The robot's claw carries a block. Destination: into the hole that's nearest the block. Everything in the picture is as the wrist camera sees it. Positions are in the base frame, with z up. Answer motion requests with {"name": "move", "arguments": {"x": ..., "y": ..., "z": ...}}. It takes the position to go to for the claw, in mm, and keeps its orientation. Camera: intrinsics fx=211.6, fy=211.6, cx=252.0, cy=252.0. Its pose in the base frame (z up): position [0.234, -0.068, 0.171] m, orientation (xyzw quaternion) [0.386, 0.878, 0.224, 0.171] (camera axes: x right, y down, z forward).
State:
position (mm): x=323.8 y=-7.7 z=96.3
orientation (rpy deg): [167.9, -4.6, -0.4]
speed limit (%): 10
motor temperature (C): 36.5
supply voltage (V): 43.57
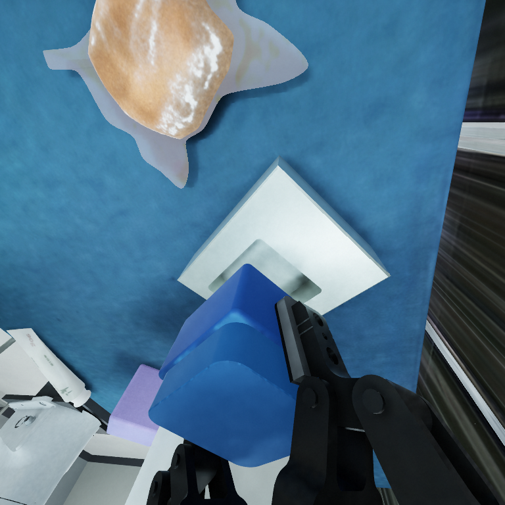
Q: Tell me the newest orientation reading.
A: [167.9, -4.6, -0.4]
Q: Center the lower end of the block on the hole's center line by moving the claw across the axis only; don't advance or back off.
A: {"name": "move", "arguments": {"x": 326.3, "y": -1.6, "z": 96.3}}
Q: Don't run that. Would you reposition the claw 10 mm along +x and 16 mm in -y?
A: {"name": "move", "arguments": {"x": 333.8, "y": -23.7, "z": 96.3}}
